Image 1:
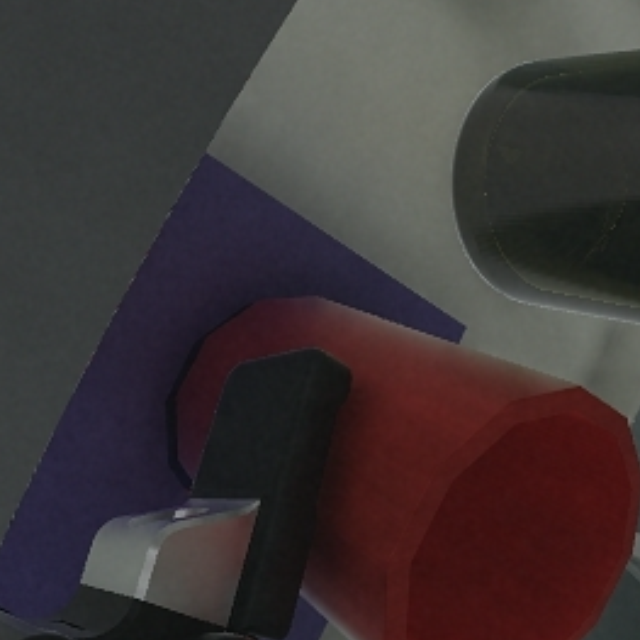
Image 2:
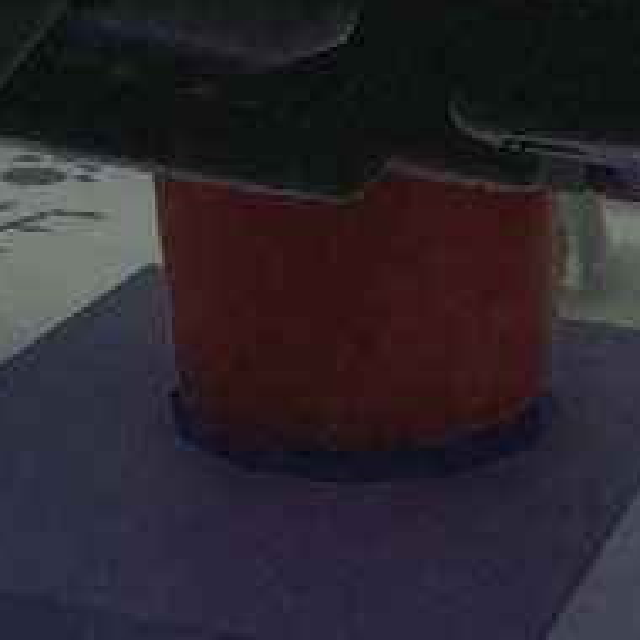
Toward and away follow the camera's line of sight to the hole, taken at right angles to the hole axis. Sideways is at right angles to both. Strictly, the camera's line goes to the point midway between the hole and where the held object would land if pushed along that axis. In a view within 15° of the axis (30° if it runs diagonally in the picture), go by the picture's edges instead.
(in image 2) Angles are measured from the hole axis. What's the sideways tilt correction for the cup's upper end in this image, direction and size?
Right, 2°

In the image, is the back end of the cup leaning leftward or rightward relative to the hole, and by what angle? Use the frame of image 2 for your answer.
Leftward, 2°

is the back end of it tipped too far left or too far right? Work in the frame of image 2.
left

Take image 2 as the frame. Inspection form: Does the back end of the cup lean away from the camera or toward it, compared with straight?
The back end leans 2° toward the camera.

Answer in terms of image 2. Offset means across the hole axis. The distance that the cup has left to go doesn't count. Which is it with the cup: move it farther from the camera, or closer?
Move it closer to the camera, 1.9 mm.

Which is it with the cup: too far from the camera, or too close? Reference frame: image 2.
Too far from the camera, 1.9 mm.
